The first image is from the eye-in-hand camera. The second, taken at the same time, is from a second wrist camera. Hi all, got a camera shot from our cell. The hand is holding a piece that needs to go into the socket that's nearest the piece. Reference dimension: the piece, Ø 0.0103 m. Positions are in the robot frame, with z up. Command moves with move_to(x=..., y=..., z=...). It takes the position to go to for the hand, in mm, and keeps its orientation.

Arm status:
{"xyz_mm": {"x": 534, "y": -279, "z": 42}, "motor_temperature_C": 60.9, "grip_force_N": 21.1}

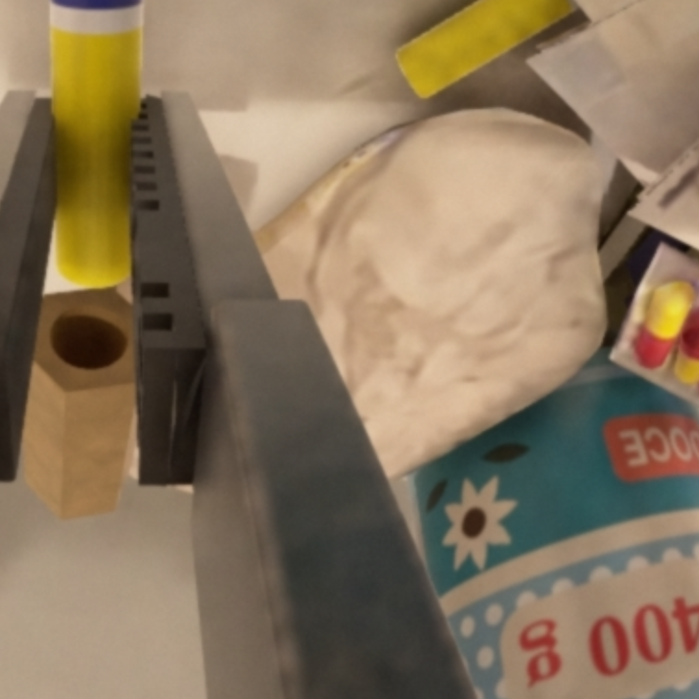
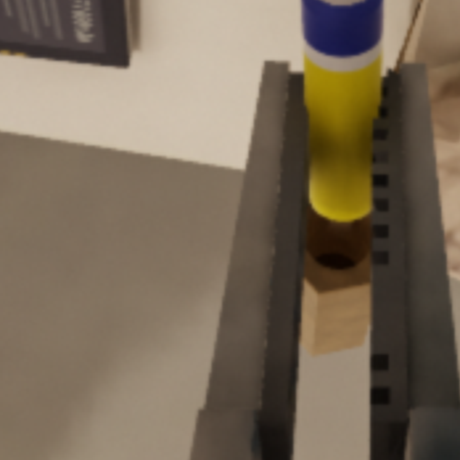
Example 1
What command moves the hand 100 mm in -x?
move_to(x=434, y=-279, z=42)
